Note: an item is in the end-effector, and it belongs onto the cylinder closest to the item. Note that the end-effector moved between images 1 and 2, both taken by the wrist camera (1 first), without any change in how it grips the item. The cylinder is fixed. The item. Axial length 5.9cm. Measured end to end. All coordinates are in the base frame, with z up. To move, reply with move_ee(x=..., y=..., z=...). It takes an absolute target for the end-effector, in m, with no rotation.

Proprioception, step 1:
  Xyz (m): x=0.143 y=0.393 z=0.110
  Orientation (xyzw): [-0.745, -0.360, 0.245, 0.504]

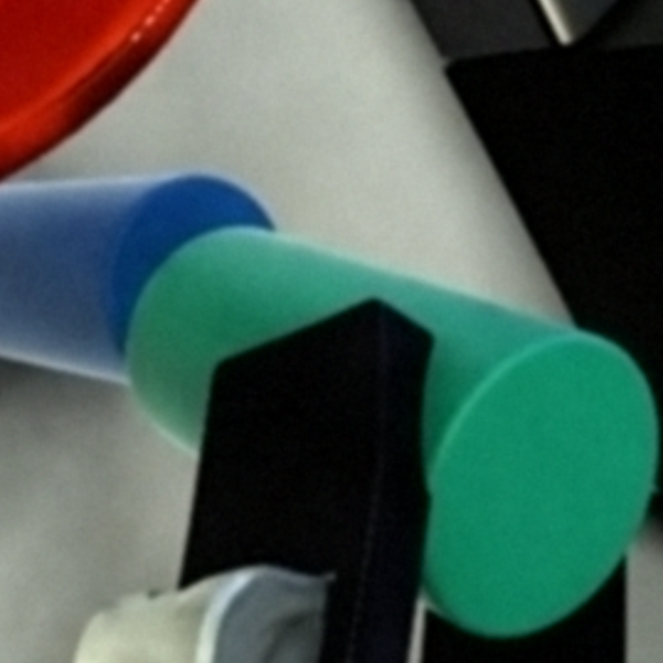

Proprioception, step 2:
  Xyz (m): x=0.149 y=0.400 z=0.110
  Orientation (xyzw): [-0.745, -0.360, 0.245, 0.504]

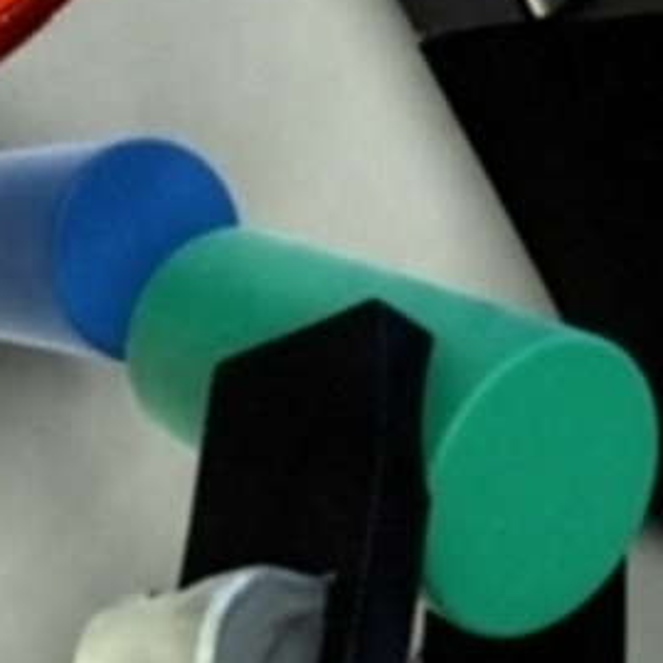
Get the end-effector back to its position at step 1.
move_ee(x=0.143, y=0.393, z=0.110)
